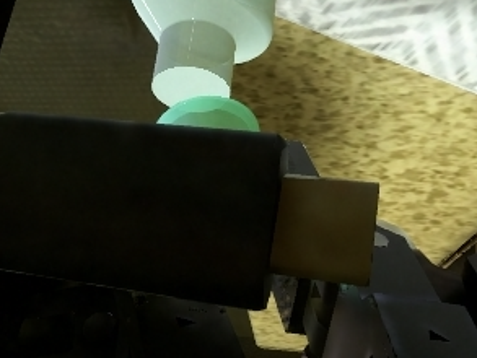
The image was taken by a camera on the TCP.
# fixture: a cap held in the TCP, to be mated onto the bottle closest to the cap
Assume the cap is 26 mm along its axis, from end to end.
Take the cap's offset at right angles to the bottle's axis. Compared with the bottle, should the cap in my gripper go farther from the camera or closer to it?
It should go farther from the camera.
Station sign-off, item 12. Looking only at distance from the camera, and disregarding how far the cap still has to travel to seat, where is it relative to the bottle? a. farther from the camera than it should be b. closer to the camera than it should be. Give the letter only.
b
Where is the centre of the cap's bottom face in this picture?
(205, 135)
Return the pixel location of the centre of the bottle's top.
(190, 90)
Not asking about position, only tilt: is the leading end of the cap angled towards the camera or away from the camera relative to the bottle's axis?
away
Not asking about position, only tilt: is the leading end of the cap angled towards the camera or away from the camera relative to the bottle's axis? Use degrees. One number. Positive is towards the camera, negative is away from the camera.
-16
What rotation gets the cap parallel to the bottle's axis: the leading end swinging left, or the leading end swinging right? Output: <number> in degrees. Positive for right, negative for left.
10
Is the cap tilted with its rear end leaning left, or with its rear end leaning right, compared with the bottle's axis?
right
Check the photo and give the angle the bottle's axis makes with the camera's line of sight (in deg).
55
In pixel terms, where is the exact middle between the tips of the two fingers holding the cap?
(206, 180)
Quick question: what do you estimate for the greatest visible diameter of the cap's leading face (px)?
107
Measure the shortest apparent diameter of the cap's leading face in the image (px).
77
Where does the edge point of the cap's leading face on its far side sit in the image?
(202, 172)
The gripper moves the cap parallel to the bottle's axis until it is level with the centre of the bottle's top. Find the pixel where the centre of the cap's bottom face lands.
(212, 85)
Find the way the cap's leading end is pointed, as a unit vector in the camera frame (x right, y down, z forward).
[0.03, -0.69, 0.73]
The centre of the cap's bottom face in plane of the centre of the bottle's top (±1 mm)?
no
